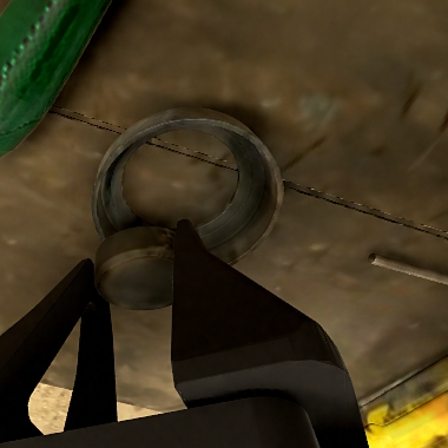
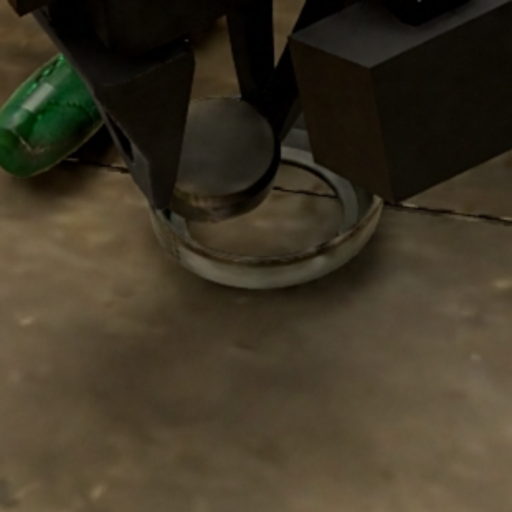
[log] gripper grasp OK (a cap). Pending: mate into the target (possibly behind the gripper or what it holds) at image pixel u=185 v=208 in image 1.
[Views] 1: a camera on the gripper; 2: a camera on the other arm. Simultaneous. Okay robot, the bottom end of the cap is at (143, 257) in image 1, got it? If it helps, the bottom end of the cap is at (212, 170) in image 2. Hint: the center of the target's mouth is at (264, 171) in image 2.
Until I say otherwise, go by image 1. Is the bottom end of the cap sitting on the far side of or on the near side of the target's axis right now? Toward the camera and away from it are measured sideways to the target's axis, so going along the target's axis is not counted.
far side

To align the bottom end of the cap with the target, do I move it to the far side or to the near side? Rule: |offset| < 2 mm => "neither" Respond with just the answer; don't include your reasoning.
near side

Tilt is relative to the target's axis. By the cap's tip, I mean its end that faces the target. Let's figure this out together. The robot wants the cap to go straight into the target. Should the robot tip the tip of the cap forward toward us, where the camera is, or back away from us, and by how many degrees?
Back away from us, 13 degrees.

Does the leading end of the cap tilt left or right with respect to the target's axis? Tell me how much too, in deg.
left, 1°
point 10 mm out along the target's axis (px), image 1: (189, 225)
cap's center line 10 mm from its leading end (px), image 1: (146, 283)
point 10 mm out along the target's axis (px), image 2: (266, 143)
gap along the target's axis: 0.0128 m
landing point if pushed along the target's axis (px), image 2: (212, 205)
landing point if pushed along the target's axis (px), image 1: (141, 233)
